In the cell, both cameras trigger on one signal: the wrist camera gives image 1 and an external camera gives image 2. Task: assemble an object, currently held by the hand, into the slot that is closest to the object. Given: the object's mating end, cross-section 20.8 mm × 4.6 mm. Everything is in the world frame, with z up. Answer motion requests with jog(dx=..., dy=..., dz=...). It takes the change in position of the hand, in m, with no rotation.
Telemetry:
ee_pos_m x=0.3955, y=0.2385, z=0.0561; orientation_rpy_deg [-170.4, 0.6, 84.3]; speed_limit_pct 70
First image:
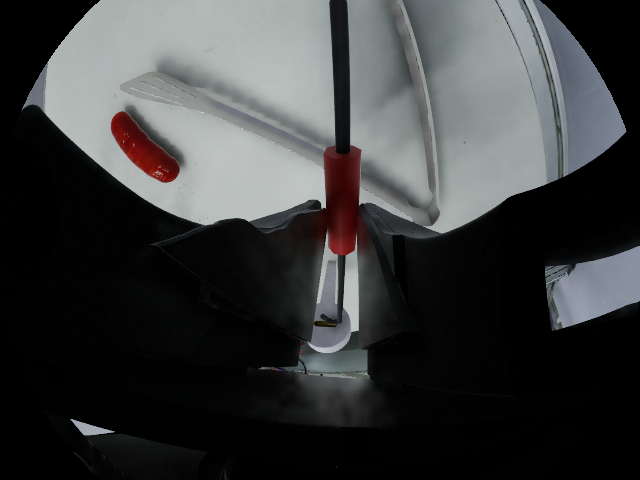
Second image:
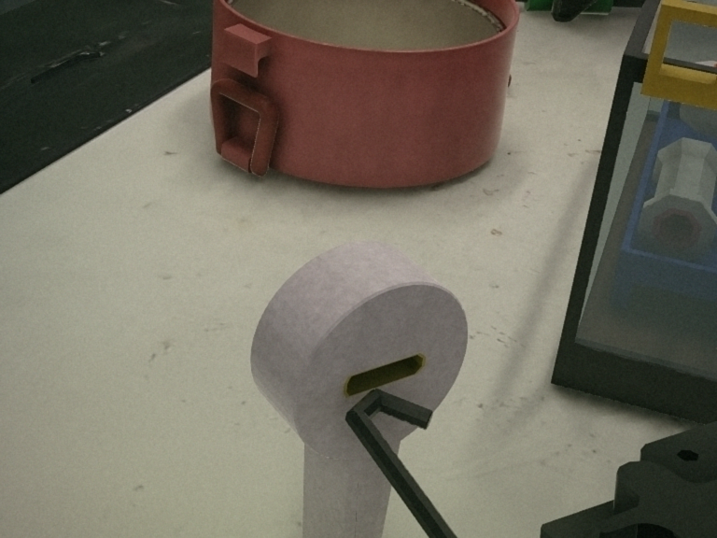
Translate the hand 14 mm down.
jog(dx=0.0000, dy=0.0000, dz=-0.0140)
